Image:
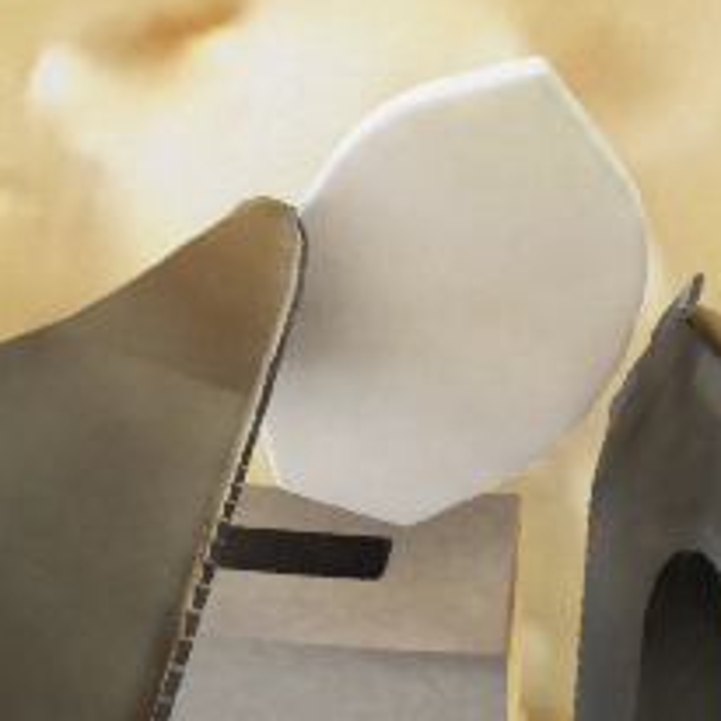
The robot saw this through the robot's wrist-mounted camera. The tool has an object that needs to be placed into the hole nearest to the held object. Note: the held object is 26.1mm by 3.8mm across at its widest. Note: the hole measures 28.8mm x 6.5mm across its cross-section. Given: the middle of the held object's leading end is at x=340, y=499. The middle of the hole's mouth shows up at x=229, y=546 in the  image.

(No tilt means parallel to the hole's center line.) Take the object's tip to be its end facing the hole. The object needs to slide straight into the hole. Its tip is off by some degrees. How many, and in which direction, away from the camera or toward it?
17 degrees, away from the camera.
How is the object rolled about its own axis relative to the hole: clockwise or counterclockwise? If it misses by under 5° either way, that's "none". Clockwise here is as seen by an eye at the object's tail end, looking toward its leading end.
none
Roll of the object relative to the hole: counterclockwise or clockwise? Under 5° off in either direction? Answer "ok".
ok
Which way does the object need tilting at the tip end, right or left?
Right
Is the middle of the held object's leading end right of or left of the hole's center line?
right
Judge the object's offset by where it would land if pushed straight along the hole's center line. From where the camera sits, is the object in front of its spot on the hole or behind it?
in front
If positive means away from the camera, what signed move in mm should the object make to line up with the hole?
+4.7 mm
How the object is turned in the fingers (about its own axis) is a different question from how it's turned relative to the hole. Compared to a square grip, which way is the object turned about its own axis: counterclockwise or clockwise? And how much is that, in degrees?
clockwise, 5°
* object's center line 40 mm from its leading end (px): x=553, y=90
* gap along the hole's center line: 0.71 cm
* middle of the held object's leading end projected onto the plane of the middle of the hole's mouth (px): x=345, y=565
